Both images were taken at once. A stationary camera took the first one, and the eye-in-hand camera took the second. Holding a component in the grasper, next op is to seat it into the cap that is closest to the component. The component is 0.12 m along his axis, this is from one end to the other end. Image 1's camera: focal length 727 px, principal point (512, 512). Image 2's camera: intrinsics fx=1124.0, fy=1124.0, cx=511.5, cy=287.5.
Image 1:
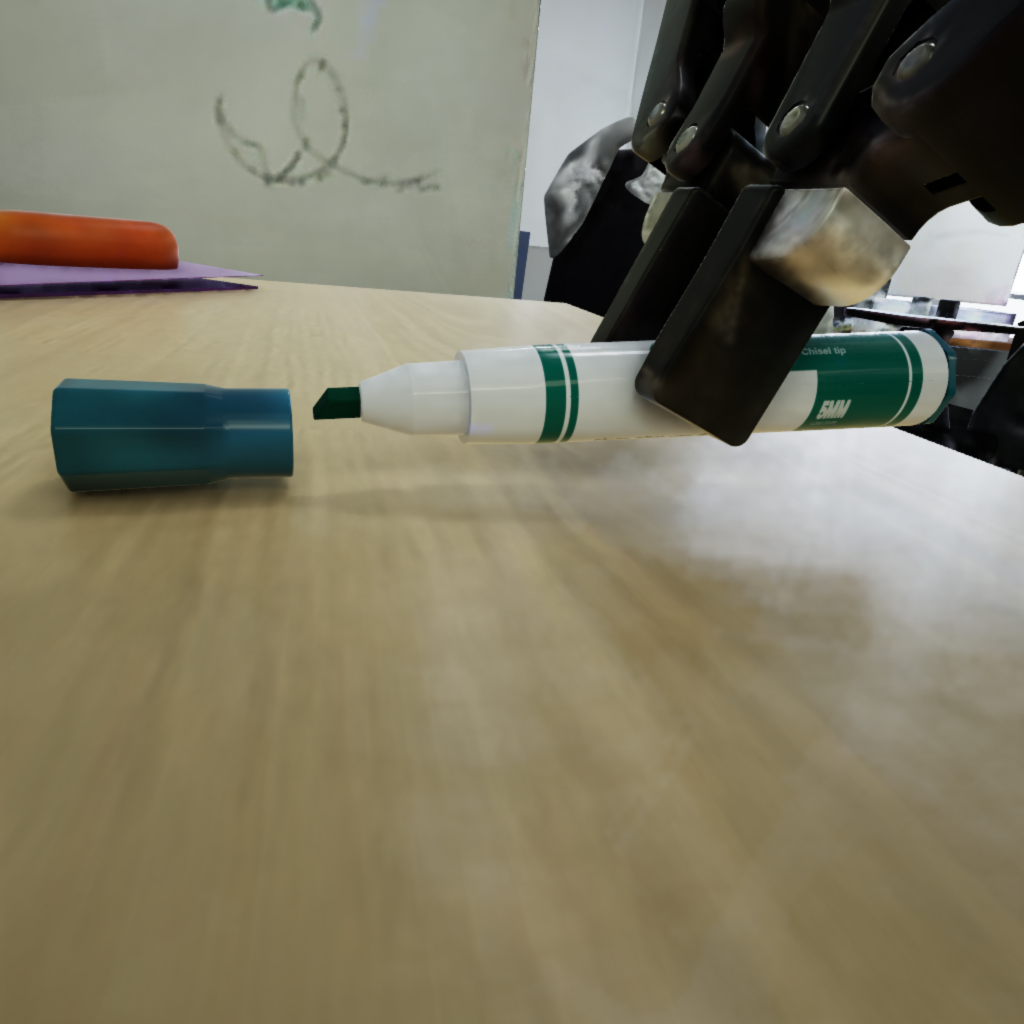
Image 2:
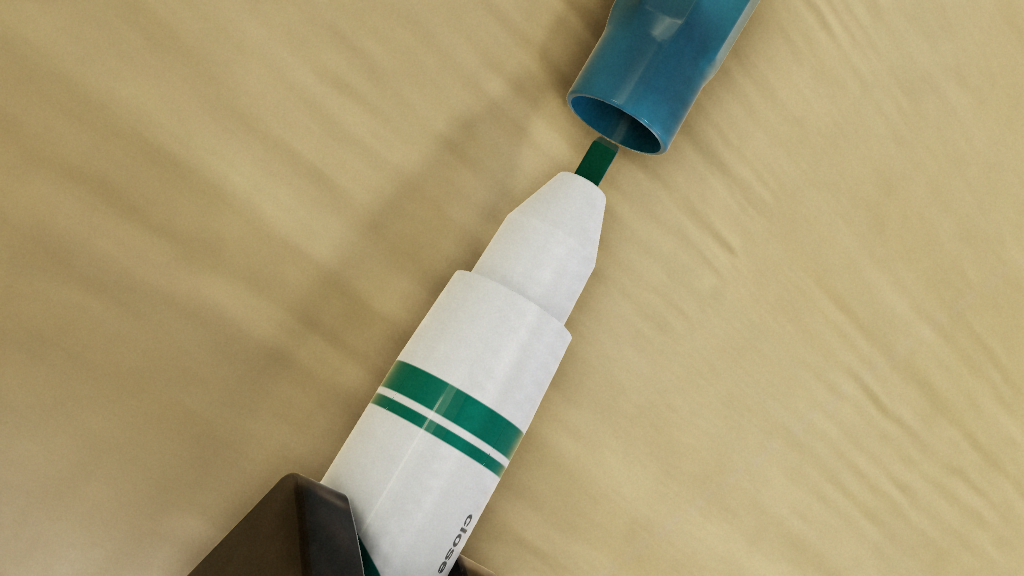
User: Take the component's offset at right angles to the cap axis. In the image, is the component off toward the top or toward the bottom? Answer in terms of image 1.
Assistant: Top
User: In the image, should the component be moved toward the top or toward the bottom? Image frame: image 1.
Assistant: Bottom
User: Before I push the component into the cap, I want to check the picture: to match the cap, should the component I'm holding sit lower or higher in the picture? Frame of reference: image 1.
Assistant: lower
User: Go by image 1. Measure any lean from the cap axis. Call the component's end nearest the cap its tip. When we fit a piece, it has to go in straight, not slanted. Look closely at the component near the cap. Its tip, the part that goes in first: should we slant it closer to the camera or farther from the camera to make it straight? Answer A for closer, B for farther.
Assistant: A
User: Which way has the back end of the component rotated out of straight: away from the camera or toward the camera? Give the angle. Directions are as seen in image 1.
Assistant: Toward the camera, 3°
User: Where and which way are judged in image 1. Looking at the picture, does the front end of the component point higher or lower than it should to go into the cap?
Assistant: lower
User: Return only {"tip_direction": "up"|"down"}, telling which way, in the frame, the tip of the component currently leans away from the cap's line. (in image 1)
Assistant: {"tip_direction": "down"}
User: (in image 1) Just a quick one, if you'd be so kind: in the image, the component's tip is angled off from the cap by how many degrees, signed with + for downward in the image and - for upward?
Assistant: +2°
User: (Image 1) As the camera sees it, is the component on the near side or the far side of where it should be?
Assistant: the near side
